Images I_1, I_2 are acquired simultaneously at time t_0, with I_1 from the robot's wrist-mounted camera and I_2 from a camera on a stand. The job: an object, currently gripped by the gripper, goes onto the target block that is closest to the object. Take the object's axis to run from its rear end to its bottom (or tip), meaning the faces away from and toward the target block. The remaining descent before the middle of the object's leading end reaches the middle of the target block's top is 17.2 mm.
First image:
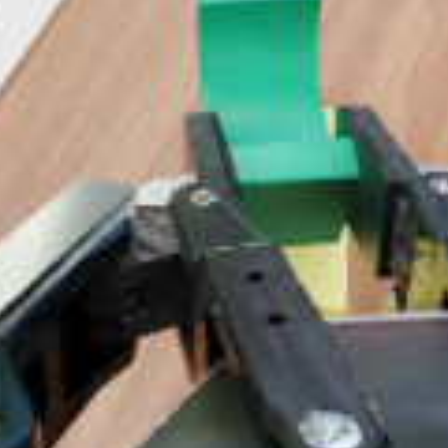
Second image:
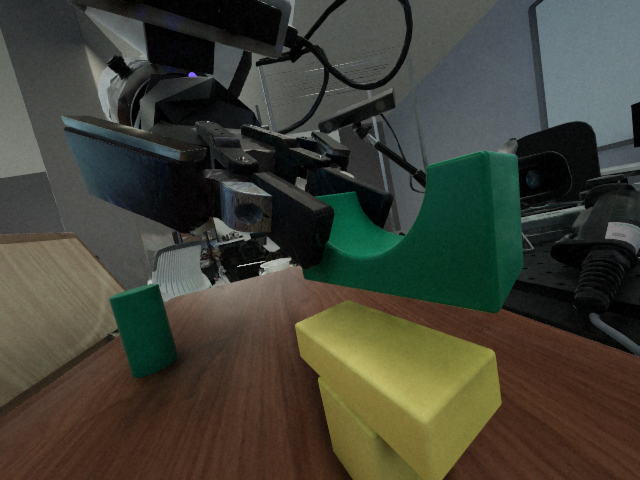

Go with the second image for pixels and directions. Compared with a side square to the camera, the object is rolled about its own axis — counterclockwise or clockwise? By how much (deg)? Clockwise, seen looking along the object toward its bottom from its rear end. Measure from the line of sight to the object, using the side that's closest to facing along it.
clockwise, 33.4°
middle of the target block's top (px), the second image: (368, 333)
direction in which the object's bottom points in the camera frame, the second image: [0.18, 0.97, 0.13]
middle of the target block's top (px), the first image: (293, 197)
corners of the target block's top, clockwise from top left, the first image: (245, 100), (349, 108), (349, 310), (229, 298)
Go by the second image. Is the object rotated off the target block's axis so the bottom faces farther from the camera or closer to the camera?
farther
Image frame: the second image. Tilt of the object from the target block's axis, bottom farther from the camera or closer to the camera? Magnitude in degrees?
farther, 1.5°
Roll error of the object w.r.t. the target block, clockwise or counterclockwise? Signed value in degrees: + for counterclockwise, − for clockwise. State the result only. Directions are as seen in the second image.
9.8
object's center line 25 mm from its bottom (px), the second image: (382, 197)
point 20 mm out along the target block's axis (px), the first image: (302, 159)
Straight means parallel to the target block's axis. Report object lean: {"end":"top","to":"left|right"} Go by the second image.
{"end":"top","to":"right"}
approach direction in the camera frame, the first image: [0.05, 0.48, 0.88]
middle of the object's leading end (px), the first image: (261, 142)
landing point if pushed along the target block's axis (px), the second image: (402, 325)
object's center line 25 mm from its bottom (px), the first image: (270, 79)
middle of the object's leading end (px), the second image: (393, 275)
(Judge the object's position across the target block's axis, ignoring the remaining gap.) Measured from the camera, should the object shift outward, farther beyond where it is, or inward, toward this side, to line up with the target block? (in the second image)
Inward
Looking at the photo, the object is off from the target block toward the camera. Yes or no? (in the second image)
No
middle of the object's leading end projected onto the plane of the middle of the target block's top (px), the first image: (256, 176)
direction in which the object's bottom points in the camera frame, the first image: [0.05, 0.52, 0.86]
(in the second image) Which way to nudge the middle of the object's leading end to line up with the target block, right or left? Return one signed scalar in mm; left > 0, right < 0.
11.3
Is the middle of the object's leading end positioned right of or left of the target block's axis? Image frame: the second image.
right
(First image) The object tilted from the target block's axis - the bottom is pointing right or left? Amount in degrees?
right, 0.5°
